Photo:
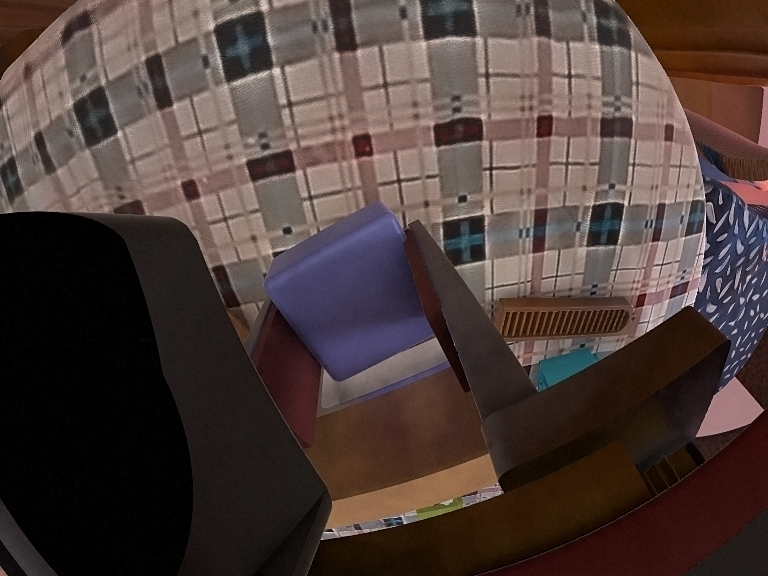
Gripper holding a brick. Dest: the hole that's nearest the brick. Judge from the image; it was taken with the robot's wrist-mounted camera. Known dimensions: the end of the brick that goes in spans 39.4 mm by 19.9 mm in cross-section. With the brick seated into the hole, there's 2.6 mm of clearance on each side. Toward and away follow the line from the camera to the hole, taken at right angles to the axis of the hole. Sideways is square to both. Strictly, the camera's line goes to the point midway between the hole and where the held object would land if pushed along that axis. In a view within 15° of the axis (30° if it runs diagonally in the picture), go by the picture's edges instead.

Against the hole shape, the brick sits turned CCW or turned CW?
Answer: CCW
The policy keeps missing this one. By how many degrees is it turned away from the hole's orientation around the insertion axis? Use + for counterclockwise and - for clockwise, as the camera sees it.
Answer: 7°
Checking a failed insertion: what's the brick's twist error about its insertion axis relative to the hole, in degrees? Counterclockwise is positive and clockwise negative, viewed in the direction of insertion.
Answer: 7°
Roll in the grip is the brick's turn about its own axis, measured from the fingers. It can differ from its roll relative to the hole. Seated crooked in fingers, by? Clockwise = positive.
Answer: -8°
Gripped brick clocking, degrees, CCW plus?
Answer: +8°
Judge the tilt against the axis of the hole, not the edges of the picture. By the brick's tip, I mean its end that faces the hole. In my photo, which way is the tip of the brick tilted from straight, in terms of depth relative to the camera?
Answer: Toward the camera
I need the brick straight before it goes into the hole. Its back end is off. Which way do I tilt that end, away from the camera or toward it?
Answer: Toward the camera.
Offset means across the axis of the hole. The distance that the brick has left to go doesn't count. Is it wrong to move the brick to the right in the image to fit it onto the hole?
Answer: Yes
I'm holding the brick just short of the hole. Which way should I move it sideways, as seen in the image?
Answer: Left.
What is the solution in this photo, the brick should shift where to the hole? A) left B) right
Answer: A
